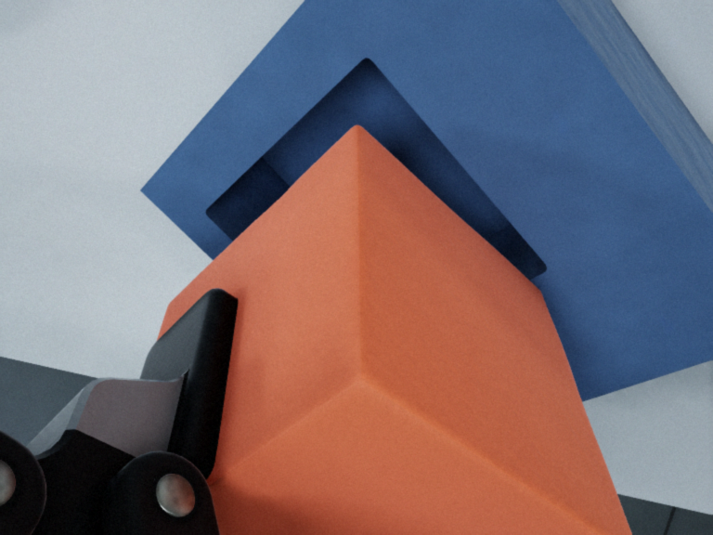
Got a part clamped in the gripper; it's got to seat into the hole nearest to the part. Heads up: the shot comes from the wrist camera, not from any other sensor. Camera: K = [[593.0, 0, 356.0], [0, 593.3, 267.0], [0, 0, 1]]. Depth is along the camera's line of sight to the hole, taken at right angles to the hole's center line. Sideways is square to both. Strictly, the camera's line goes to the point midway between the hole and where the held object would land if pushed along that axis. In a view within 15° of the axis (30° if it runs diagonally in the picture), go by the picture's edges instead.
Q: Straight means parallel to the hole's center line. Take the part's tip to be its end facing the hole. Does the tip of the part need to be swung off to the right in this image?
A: Yes.

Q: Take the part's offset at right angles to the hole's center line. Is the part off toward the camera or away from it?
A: away

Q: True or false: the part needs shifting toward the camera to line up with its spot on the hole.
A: True

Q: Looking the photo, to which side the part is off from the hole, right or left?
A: Right

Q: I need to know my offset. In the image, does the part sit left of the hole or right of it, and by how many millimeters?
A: Right of it, 5.2 mm
